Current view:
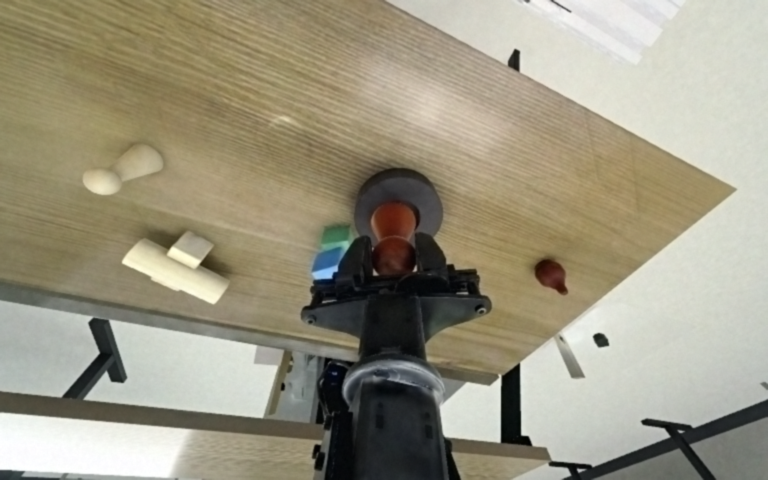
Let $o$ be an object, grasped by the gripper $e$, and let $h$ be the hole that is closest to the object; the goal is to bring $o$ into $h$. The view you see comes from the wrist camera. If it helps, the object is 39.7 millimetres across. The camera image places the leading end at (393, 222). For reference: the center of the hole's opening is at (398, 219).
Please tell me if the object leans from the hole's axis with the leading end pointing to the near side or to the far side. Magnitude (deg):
far side, 6°
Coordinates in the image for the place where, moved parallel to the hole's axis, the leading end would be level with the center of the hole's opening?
(391, 211)
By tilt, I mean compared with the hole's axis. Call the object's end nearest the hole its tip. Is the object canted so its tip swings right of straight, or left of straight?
Right
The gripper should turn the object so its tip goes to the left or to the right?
So the tip goes to the left.
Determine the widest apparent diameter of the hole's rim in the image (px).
44 px
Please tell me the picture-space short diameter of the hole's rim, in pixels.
37 px
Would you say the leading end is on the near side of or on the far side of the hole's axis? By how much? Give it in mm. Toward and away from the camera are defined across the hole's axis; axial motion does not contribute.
near side, 11 mm
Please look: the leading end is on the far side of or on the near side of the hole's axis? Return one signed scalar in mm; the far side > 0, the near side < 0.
-11
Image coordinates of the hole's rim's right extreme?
(420, 216)
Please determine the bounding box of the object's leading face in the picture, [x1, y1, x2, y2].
[371, 201, 415, 241]
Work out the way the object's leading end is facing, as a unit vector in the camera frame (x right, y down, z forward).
[0.02, -0.51, 0.86]
